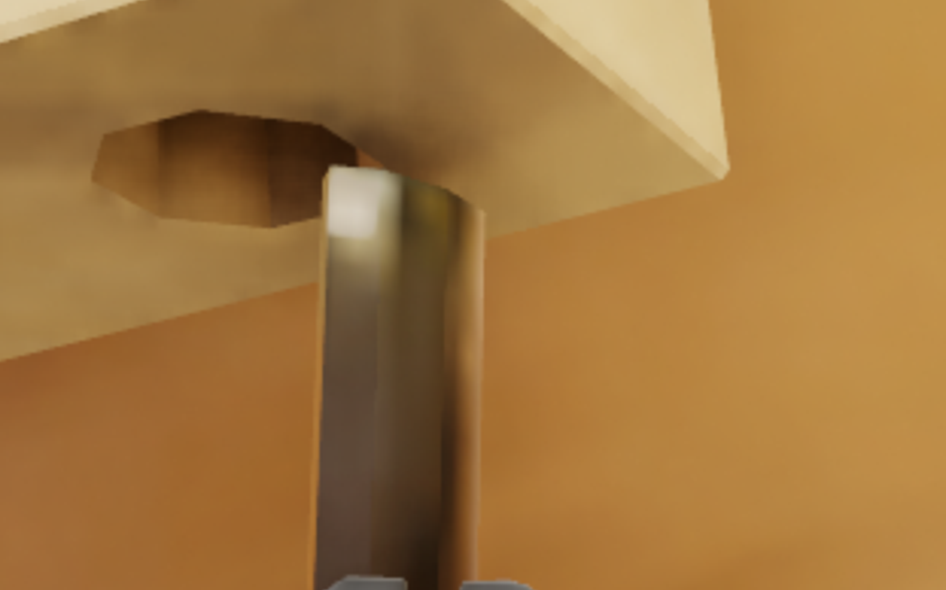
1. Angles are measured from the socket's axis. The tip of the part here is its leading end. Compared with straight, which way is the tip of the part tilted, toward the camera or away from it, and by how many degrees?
Toward the camera, 6.6°
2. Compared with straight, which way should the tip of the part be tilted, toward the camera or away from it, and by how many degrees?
Away from the camera, 6.6°
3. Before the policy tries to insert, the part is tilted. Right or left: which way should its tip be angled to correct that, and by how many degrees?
Left, 5.2 degrees
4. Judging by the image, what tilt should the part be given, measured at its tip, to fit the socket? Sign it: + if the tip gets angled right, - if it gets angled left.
-5.2°
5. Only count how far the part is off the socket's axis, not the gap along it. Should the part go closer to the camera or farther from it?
Farther
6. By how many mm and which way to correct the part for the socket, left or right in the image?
7.7 mm left
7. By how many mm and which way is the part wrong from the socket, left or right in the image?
7.7 mm right
